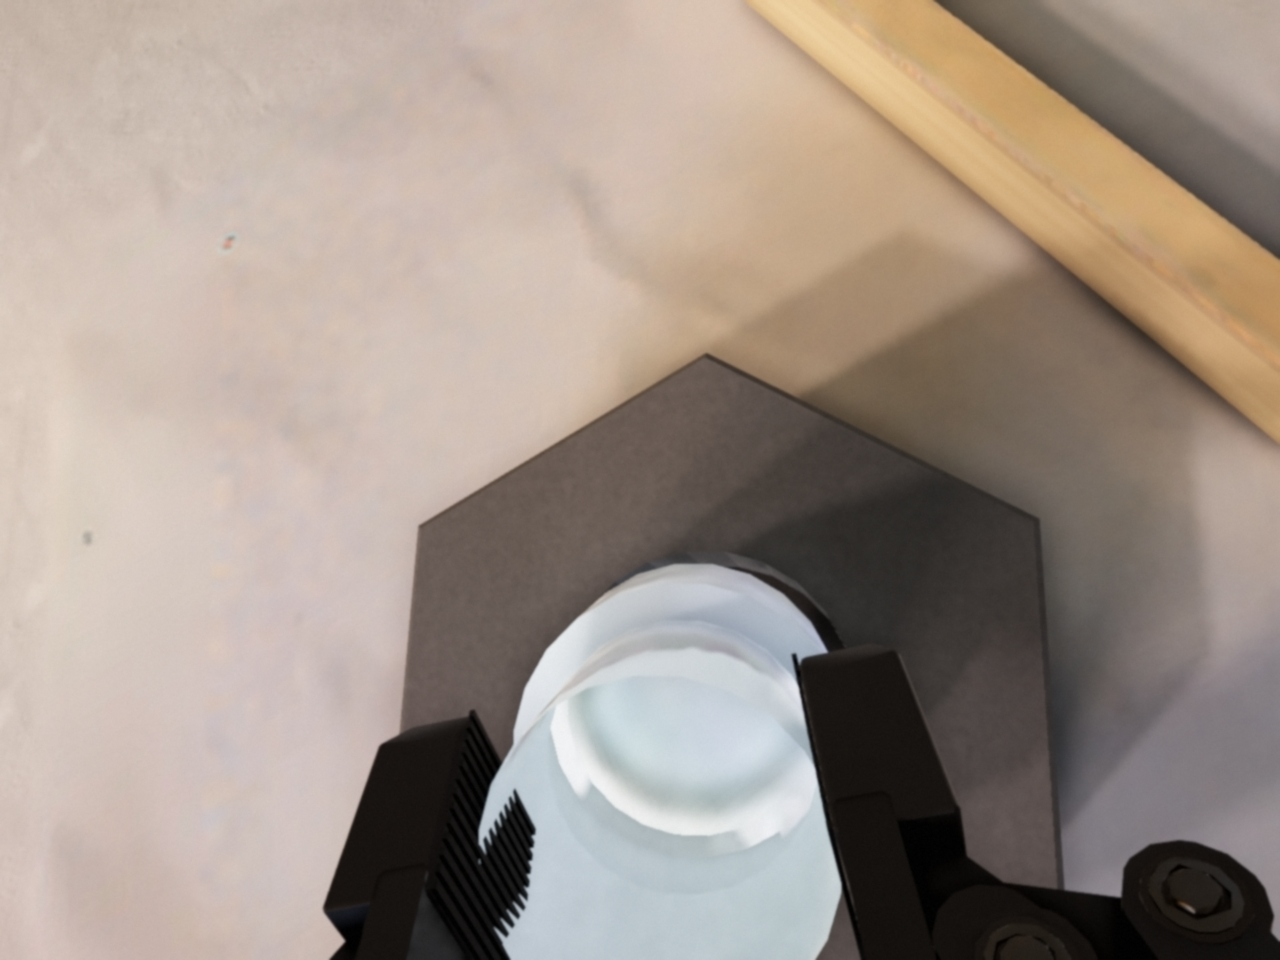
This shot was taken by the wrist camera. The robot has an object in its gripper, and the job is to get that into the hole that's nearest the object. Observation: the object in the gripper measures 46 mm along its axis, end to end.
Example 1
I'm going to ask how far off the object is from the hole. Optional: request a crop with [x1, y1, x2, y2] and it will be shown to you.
[380, 410, 930, 960]
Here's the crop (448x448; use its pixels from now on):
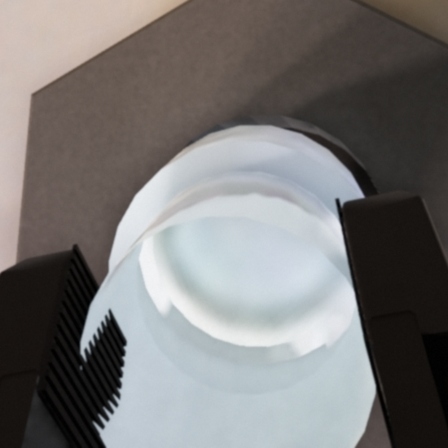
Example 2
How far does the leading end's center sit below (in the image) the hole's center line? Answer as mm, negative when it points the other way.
-0.2
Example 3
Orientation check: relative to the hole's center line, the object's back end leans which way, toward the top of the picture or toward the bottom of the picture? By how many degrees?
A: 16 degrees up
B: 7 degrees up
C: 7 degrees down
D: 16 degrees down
D
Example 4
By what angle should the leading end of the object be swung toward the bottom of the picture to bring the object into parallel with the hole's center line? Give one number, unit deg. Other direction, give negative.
16
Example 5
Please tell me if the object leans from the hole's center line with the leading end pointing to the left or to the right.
Left
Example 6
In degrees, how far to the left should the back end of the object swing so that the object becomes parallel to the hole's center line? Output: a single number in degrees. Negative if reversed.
6
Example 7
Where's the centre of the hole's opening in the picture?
(259, 243)
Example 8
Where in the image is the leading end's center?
(255, 241)
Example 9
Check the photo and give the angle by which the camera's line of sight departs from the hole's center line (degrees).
10
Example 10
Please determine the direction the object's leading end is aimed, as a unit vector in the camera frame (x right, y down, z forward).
[0.13, -0.04, 0.99]
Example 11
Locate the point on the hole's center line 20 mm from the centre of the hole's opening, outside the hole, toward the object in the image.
(234, 244)
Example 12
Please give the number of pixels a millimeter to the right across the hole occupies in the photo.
6.0
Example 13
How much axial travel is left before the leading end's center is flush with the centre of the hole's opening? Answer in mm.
Hard to tell when looking along the axis: about 1 to 15 mm. A look from the side would settle it.
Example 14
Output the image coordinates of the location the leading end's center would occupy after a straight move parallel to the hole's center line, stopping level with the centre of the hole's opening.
(260, 241)
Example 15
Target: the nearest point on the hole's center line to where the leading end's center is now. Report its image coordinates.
(254, 243)
